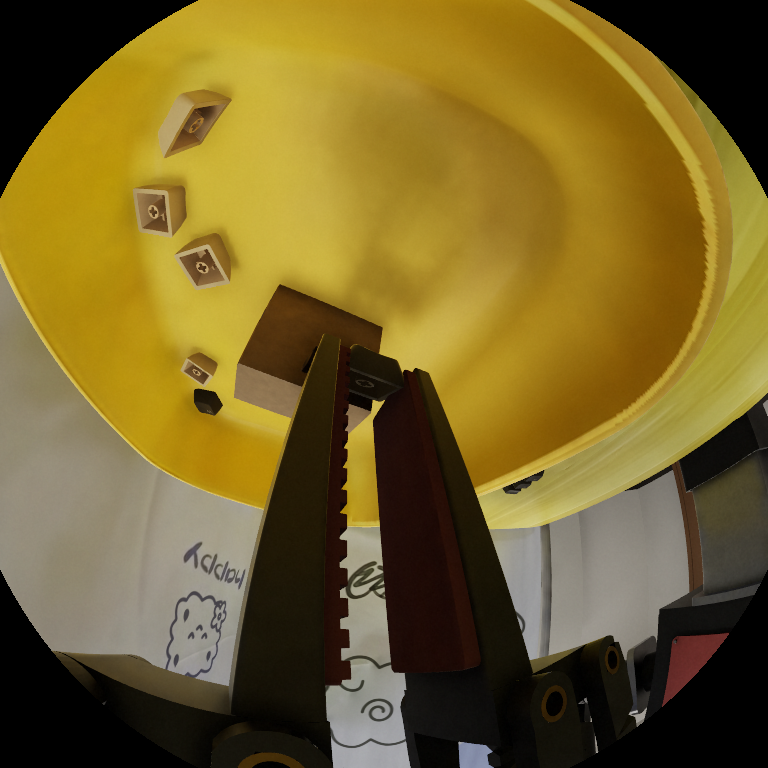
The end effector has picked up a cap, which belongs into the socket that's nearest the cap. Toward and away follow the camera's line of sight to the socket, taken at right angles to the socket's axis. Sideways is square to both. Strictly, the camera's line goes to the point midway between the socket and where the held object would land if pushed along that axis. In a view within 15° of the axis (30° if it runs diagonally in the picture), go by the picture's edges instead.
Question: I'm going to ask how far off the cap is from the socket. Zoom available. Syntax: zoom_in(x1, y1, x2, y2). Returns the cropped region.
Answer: zoom_in(270, 290, 460, 480)
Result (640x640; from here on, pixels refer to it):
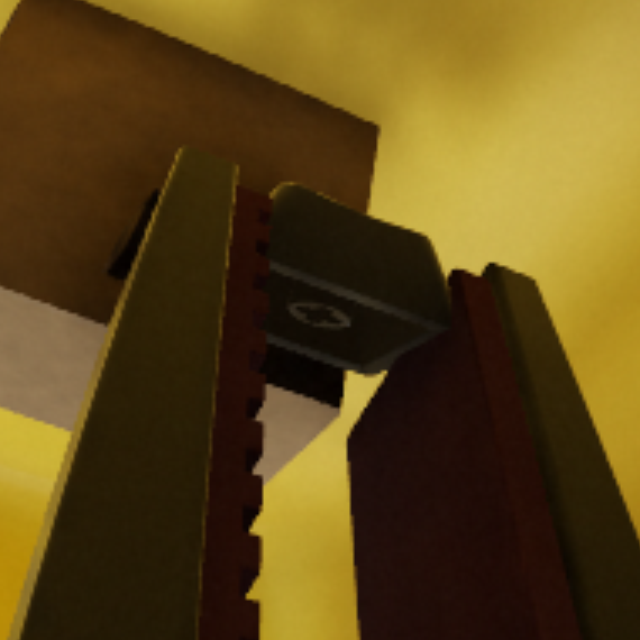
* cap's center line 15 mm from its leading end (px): [355, 254]
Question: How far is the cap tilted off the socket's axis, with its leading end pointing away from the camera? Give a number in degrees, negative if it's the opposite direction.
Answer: 17.1
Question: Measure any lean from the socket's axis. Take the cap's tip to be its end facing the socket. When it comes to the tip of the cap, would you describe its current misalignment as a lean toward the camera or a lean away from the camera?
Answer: Away
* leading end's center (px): [294, 299]
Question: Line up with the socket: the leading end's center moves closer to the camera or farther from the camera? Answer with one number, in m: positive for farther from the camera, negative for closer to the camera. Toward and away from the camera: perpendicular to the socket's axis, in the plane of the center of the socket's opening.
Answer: 0.0010
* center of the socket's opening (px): [213, 261]
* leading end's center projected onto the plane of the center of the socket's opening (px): [279, 319]
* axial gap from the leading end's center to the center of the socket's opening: 0.0038 m
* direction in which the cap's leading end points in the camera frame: [-0.40, 0.22, 0.89]
